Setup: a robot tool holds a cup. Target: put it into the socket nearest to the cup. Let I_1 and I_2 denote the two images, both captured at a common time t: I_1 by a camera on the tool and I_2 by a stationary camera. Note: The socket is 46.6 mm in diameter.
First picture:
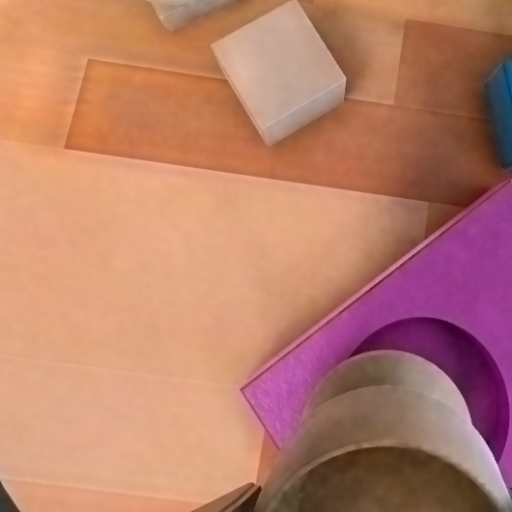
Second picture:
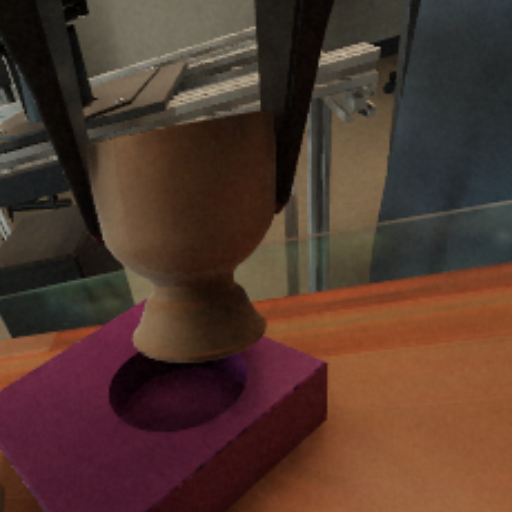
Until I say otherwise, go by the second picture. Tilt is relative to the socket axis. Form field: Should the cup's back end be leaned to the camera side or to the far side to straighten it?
The back end should be leaned 12° to the camera side.
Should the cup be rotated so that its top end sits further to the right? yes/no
no
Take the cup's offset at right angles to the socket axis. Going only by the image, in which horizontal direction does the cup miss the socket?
Rightward
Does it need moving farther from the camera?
No.
